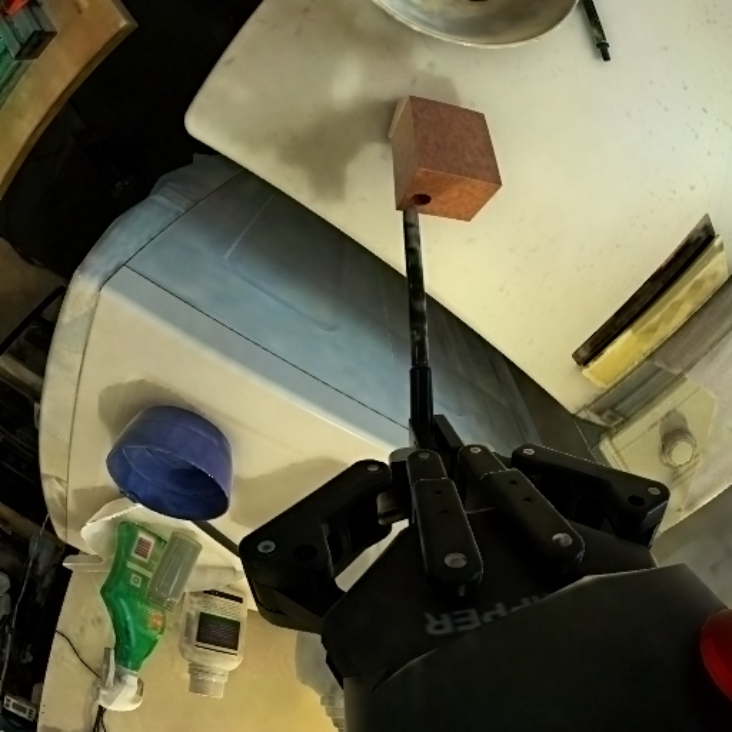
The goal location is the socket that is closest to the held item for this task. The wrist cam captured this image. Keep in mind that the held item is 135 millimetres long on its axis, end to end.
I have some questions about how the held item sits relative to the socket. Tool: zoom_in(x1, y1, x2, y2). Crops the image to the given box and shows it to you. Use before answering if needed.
zoom_in(340, 140, 490, 290)
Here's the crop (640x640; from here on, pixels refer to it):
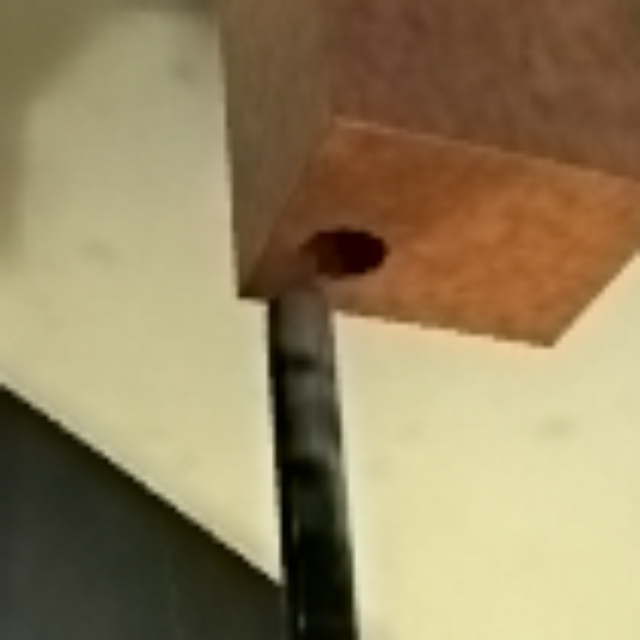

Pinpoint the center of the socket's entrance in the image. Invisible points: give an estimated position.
(342, 253)

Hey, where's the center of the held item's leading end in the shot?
(297, 300)

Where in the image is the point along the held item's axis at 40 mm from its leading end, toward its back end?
(321, 591)

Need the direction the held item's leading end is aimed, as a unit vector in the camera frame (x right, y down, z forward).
[-0.02, -0.99, 0.16]

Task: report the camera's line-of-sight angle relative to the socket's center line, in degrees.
55°

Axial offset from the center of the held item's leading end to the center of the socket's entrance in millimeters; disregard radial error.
3.9 mm

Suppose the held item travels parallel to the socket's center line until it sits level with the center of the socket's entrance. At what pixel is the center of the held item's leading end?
(295, 275)

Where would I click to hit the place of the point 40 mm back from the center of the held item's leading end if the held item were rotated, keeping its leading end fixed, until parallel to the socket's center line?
(316, 591)

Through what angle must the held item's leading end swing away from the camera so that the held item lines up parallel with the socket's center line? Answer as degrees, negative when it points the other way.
0

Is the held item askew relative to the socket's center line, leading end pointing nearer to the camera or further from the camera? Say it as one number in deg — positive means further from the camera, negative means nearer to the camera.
0

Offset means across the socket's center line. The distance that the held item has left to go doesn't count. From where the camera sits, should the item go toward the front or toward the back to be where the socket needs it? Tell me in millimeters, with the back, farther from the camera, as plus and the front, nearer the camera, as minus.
-4.1 mm

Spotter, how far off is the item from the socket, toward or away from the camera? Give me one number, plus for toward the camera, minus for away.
-4.1 mm

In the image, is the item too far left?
Yes

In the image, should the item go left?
No
